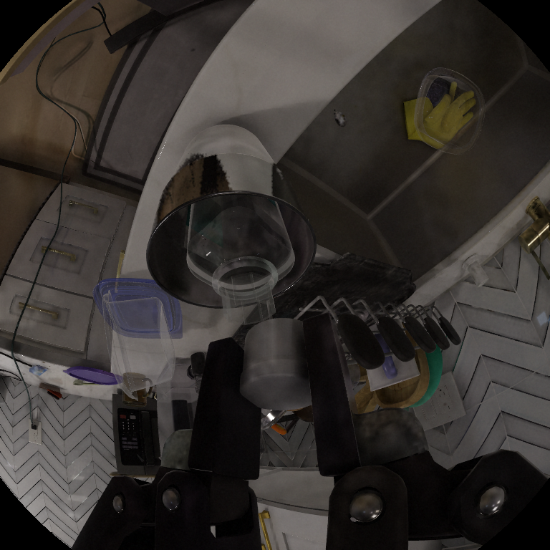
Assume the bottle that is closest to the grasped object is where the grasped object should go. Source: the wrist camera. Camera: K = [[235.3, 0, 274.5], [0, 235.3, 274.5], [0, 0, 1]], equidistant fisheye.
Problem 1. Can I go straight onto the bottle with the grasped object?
Not yet. Swing the grasped object's tail end 10° to the right and 19° further from the camera, pivoting on its leading end. Move the grasped object 8.2 mm to the left. Then guide it straight on.

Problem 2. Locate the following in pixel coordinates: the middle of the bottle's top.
(250, 313)

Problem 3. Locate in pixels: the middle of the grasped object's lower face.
(281, 342)

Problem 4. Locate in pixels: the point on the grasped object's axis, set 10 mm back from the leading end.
(282, 369)

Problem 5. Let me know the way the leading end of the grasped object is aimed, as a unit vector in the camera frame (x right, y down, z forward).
[0.00, -0.59, 0.81]

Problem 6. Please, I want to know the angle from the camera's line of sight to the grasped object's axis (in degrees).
52

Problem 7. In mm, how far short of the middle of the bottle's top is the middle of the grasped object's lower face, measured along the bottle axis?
11.8 mm

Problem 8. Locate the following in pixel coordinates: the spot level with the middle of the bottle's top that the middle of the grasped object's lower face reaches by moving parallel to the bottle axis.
(274, 309)

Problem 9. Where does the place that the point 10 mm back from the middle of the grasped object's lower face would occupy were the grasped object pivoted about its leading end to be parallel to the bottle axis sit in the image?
(288, 372)
